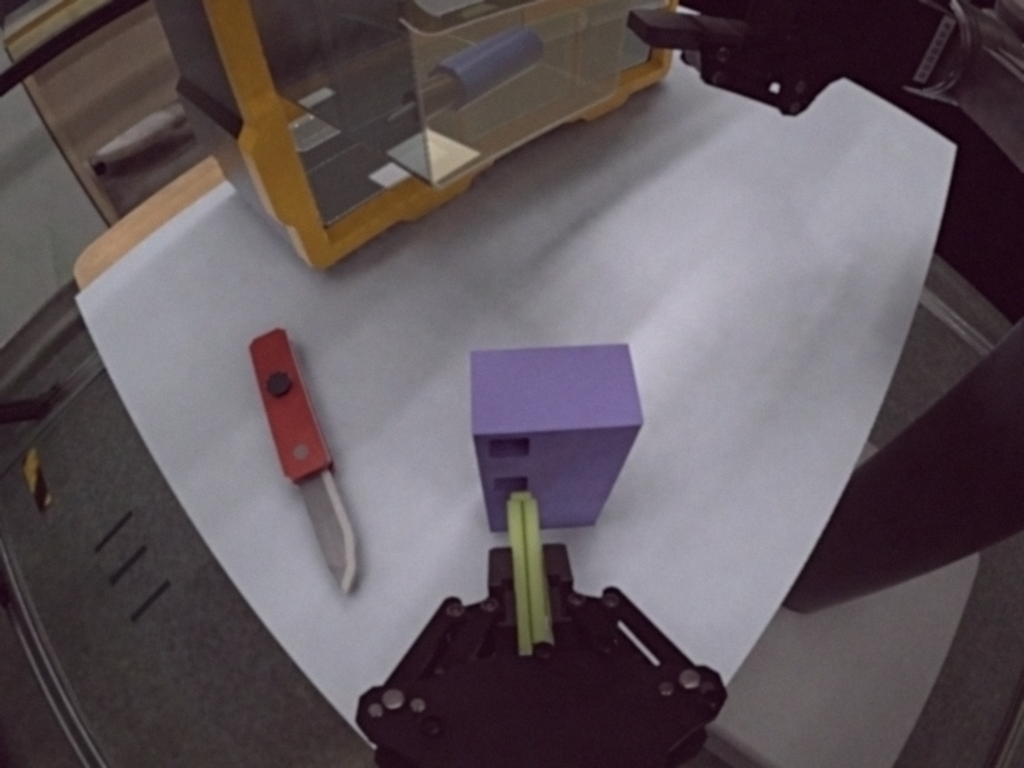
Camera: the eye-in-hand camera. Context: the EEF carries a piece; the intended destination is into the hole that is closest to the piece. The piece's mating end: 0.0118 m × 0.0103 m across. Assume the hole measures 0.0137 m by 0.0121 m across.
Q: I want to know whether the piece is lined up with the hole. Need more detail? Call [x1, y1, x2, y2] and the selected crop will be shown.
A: [410, 460, 570, 620]
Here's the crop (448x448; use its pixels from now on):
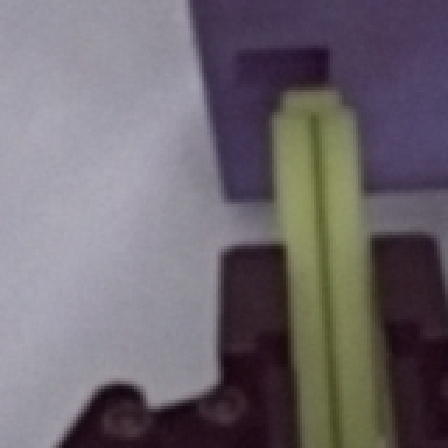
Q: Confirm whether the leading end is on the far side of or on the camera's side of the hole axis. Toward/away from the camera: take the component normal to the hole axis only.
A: far side
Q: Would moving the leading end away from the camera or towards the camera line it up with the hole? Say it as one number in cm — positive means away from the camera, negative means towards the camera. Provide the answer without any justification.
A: -0.66
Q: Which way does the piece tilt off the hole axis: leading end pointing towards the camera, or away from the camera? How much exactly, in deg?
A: 1 degree towards
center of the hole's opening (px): (281, 67)
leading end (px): (309, 100)
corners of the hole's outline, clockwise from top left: (230, 50), (330, 45), (329, 83), (235, 88)
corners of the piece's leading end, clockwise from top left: (281, 90), (338, 87), (337, 109), (282, 113)
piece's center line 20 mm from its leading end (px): (320, 252)
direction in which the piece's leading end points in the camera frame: [-0.06, -0.87, 0.50]
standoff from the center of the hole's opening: 0.23 cm
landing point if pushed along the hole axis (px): (308, 83)
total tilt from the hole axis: 1 degree
